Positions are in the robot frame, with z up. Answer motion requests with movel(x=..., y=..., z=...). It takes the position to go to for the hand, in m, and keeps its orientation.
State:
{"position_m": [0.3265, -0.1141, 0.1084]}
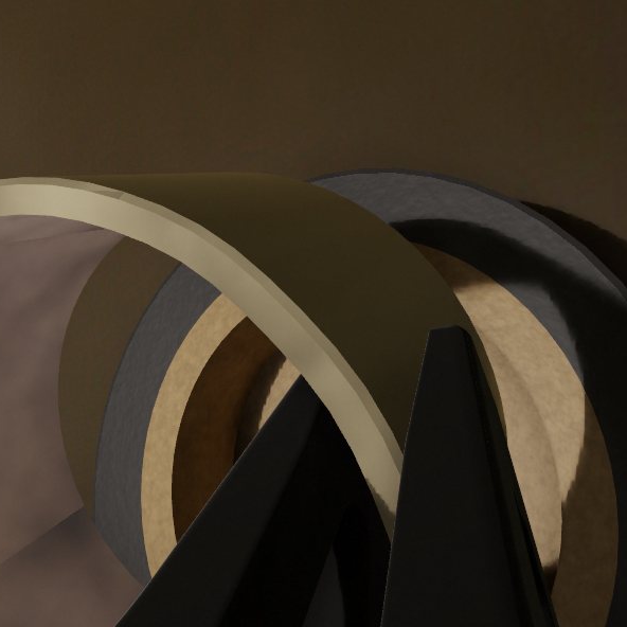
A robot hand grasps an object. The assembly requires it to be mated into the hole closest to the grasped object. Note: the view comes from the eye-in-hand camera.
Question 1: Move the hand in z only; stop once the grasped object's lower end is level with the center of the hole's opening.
movel(x=0.3265, y=-0.1141, z=0.0703)
